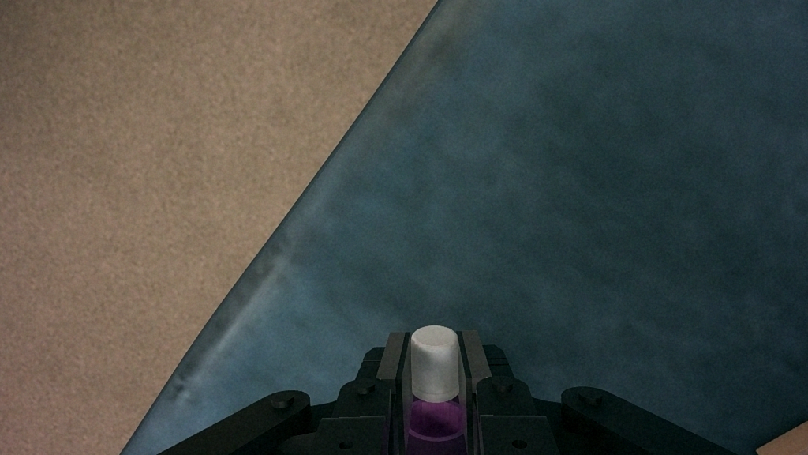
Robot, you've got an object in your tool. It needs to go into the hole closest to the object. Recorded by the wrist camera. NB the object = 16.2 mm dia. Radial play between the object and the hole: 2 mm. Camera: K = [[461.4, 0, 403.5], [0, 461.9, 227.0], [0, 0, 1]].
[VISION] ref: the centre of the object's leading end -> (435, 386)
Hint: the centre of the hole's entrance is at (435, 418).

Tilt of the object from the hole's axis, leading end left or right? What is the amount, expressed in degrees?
0°
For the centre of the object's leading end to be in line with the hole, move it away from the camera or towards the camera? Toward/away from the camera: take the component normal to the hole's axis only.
Away
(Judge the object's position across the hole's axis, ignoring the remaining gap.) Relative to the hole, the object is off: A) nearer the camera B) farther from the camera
A
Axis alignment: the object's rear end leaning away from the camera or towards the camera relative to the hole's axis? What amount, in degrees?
5° towards
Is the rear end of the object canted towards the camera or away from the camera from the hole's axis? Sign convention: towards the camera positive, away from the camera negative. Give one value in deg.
+5
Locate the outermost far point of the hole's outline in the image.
(435, 400)
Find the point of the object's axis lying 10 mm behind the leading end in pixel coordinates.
(435, 359)
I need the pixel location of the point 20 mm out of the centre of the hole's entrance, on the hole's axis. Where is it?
(435, 363)
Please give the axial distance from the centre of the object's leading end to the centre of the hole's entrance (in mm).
13.9
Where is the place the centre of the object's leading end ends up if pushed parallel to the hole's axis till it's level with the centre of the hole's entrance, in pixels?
(435, 424)
